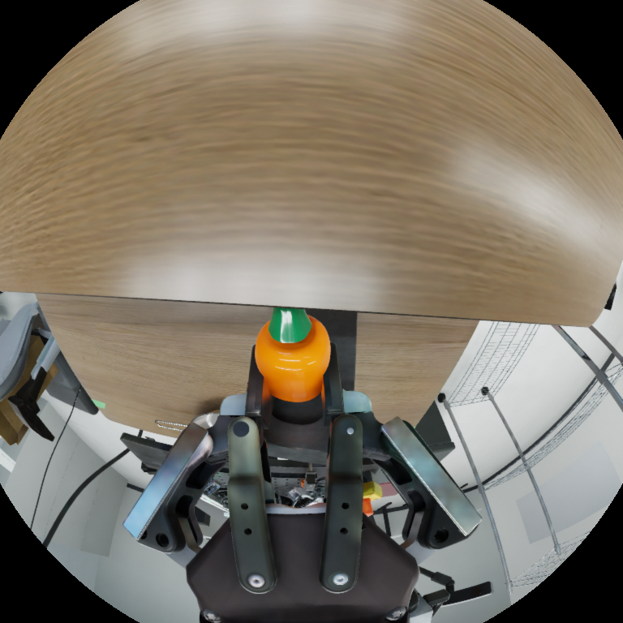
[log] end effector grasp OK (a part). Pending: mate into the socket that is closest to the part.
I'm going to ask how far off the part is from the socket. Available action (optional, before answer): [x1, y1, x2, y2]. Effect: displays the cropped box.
[160, 250, 420, 510]
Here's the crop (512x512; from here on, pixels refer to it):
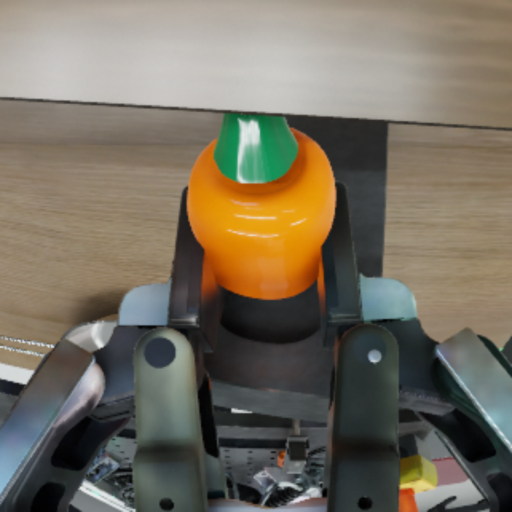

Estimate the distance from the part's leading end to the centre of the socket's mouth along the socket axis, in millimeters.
24.8 mm

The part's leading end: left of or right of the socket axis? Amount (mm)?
Left, 0.4 mm

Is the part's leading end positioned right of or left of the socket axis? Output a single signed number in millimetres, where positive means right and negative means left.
-0.4

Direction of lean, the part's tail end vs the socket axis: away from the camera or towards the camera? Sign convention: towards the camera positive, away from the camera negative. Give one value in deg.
12

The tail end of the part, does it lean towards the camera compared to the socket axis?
Yes

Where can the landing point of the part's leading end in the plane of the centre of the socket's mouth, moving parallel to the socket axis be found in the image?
x=273, y=302

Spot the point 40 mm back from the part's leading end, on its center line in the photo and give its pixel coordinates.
x=253, y=145

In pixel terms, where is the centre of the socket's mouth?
x=273, y=294

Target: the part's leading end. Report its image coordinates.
x=266, y=248

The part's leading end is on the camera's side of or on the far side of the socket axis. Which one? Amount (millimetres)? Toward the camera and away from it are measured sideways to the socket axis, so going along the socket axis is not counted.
Camera's side, 2.8 mm

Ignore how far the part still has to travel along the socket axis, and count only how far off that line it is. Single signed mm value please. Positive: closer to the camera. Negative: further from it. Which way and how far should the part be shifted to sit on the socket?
-2.8

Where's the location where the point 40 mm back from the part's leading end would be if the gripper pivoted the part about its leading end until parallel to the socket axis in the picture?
x=251, y=120

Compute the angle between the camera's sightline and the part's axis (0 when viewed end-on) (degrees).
31 deg

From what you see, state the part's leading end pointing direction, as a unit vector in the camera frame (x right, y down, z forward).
[0.01, 0.71, 0.70]

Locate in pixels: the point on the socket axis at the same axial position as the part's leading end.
x=266, y=240

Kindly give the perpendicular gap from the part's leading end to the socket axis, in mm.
2.9 mm
